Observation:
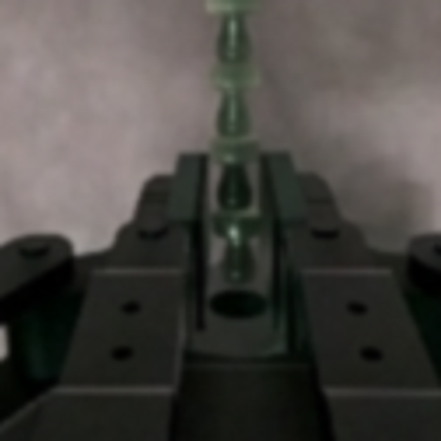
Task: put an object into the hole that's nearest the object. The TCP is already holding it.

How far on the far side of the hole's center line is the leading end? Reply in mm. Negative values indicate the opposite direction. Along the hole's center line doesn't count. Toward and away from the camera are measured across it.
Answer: 3.8
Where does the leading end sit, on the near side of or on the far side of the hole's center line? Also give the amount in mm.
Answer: 3.8 mm to the far side
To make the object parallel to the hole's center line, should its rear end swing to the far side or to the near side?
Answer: near side
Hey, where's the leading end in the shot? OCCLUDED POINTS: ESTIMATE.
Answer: (238, 282)
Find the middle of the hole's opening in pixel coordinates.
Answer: (238, 303)
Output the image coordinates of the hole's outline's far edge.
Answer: (238, 289)
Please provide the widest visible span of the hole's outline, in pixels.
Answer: 62
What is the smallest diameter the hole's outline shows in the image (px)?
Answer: 29
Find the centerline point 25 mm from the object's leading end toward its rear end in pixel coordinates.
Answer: (237, 171)
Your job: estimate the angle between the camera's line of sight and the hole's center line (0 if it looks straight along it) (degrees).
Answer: 63
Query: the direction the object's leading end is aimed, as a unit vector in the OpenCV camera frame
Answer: [0.02, 1.00, 0.06]
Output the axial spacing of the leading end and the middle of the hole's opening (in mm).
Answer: 3.1
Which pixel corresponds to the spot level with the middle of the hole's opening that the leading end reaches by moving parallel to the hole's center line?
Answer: (238, 295)
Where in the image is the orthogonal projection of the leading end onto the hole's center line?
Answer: (238, 290)
